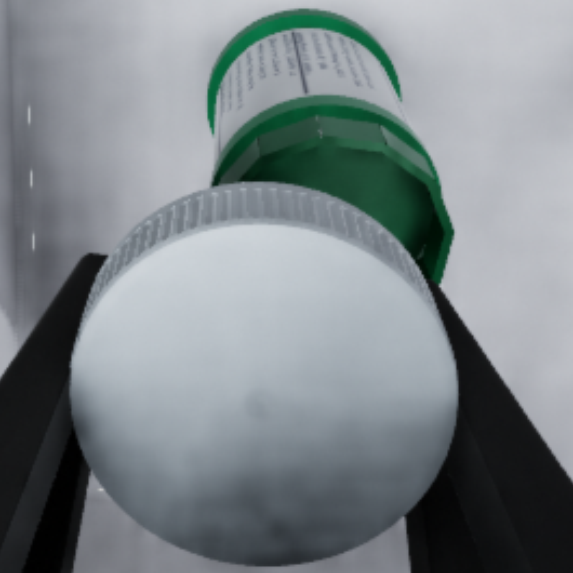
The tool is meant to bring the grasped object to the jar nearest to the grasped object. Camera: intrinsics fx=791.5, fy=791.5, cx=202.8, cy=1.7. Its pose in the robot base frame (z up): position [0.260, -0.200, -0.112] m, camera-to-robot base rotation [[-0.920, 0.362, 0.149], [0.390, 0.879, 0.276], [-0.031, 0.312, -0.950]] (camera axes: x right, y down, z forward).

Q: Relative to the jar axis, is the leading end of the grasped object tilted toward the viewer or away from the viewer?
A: away
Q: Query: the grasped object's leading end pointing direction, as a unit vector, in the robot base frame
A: [0.03, 0.12, -0.99]
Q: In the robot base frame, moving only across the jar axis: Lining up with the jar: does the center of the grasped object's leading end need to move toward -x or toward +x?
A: -x
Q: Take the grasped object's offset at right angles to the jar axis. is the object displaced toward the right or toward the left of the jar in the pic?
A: toward the left
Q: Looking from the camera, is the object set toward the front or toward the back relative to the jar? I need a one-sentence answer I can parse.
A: It is set toward the front.
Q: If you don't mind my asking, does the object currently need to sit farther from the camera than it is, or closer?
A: farther
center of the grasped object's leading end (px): (259,349)
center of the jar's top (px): (331,243)
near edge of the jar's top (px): (319,135)
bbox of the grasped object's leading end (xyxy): [82, 181, 440, 502]
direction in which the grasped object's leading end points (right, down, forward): [0.05, -0.19, 0.98]
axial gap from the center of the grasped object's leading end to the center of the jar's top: 25.2 mm
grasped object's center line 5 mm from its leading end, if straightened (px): (261,382)
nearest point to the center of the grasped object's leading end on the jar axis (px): (358,374)
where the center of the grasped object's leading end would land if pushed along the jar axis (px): (253,222)
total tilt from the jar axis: 7.1 degrees
